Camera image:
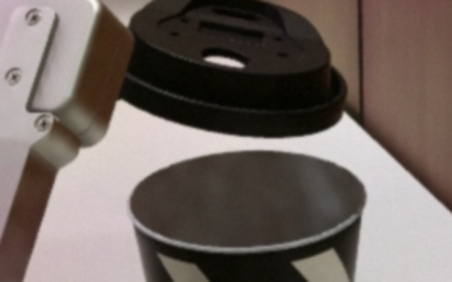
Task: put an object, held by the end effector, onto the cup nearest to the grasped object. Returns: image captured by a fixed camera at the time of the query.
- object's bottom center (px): (221, 88)
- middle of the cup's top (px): (246, 196)
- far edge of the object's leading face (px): (219, 47)
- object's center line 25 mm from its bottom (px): (233, 23)
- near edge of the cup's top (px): (250, 249)
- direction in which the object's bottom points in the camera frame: [-0.19, 0.89, 0.41]
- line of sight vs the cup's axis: 66°
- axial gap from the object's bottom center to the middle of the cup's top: 39.4 mm
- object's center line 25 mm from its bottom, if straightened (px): (218, 22)
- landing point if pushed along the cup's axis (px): (227, 188)
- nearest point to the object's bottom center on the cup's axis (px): (242, 96)
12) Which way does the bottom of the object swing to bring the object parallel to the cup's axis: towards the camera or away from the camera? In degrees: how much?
away, 1°
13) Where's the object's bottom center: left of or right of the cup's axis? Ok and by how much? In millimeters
left, 7.0 mm
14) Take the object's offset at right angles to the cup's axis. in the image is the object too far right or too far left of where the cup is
too far left
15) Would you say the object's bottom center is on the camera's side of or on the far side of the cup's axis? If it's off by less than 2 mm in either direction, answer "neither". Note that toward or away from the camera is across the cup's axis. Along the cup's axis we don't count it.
far side
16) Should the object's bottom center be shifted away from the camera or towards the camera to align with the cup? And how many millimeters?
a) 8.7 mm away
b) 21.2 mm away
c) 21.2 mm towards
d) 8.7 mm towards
d
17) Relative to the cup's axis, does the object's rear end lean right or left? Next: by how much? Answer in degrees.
right, 13°
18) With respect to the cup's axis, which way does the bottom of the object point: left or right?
left
